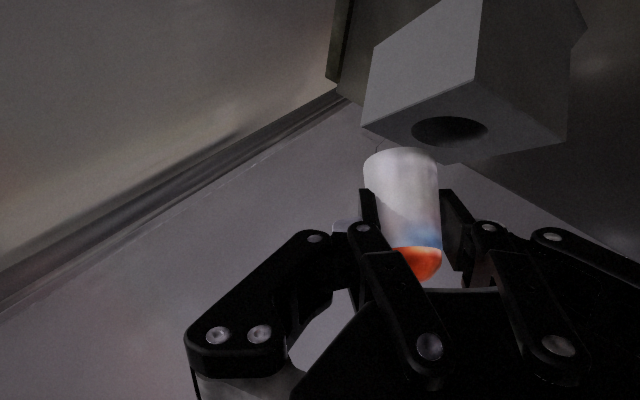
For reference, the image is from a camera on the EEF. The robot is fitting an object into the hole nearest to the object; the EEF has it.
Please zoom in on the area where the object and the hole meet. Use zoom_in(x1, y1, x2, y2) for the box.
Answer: zoom_in(290, 70, 540, 320)
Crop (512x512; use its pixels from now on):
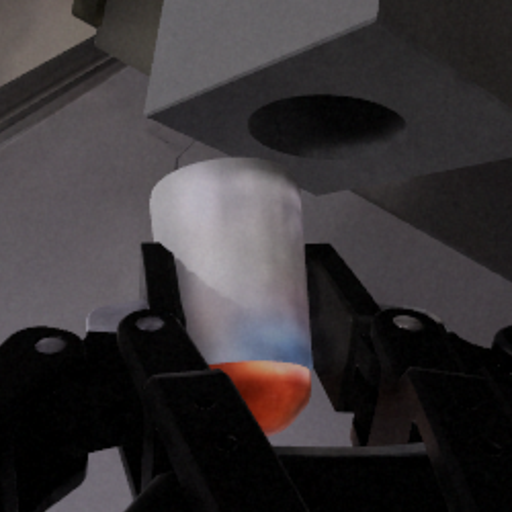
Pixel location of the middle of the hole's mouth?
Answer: (324, 130)
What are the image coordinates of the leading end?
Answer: (222, 191)
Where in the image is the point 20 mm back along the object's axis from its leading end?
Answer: (229, 268)
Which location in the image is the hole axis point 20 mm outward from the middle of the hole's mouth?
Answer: (314, 209)
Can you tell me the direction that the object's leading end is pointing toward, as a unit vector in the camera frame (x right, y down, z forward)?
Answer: [0.00, -0.93, 0.36]
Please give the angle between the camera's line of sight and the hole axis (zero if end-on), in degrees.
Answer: 65°
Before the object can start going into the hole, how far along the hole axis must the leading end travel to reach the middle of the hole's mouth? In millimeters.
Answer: 18.1 mm
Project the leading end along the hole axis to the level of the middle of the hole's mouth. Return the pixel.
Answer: (233, 122)
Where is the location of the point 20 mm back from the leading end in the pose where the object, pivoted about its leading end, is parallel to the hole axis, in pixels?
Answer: (210, 271)
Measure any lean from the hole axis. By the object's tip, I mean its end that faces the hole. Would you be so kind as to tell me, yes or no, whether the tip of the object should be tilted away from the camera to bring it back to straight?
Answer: No
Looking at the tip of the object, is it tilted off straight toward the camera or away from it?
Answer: Away
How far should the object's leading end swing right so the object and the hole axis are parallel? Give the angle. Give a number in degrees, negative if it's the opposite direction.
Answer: 13
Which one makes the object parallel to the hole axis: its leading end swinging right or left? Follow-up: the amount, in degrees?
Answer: right, 13°
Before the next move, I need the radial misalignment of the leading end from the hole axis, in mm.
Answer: 21.5 mm
